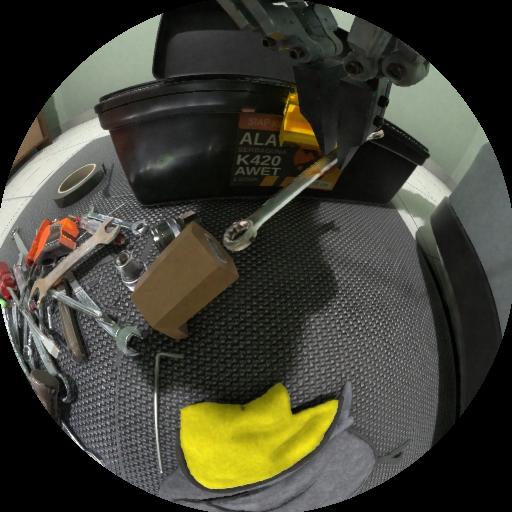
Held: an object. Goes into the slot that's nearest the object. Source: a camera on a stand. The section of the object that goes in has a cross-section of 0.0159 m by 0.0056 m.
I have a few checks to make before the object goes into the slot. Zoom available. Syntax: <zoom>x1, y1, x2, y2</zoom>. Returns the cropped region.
<zoom>170, 140, 340, 310</zoom>
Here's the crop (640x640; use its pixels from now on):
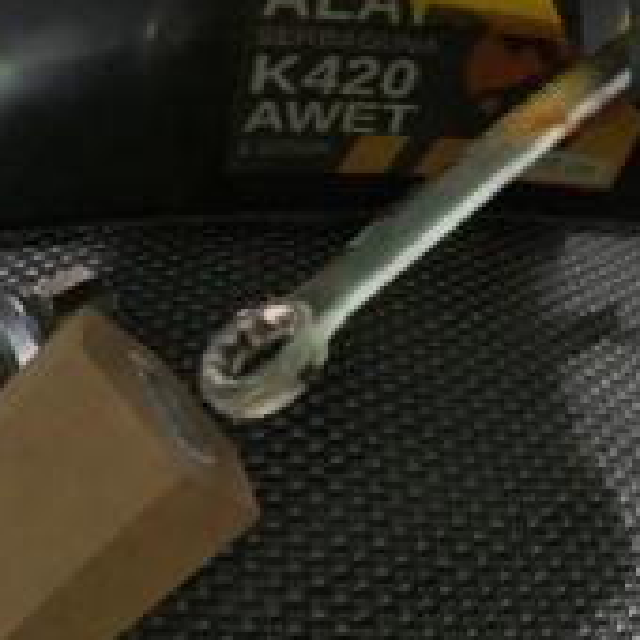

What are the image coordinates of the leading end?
x=209, y=401

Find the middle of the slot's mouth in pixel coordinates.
x=170, y=405

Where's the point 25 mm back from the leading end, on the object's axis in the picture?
x=369, y=265

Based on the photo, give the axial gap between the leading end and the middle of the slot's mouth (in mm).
4

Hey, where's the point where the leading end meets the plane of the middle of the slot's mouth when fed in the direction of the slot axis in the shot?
x=183, y=424

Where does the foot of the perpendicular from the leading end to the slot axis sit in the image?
x=195, y=383

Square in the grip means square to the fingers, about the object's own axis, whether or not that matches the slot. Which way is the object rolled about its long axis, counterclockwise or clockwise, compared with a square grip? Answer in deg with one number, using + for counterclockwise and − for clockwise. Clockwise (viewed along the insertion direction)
-30.6

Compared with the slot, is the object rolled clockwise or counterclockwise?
Clockwise

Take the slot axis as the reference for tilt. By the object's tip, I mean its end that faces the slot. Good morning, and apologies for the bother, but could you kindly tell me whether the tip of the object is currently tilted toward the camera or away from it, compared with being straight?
Toward

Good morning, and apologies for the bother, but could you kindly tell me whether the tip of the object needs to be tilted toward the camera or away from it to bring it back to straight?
Away
